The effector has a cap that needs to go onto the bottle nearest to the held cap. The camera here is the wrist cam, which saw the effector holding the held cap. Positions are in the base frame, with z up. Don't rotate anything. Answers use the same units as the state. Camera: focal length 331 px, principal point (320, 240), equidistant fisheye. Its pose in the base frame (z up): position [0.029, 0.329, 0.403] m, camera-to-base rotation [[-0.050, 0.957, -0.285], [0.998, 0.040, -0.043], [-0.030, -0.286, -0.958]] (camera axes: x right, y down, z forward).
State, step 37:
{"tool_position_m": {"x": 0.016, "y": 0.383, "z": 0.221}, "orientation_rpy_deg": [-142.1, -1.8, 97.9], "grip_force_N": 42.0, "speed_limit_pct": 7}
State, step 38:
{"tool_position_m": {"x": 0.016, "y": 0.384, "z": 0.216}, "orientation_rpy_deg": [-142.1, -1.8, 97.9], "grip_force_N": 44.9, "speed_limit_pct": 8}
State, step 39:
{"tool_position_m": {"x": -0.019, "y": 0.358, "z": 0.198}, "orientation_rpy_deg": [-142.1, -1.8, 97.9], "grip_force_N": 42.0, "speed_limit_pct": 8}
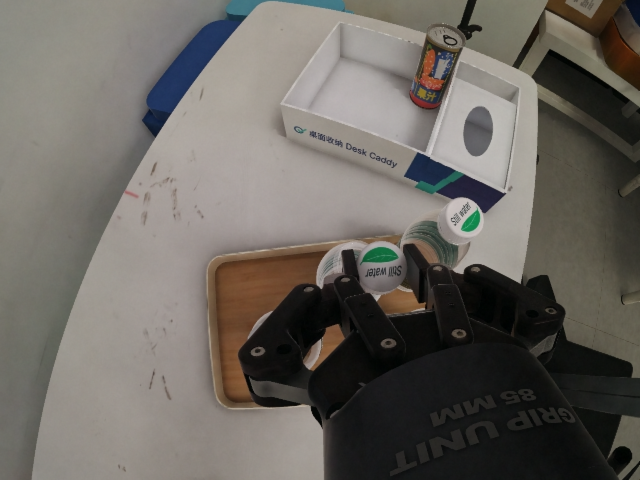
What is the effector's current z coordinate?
0.198
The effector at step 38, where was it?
{"x": 0.016, "y": 0.384, "z": 0.216}
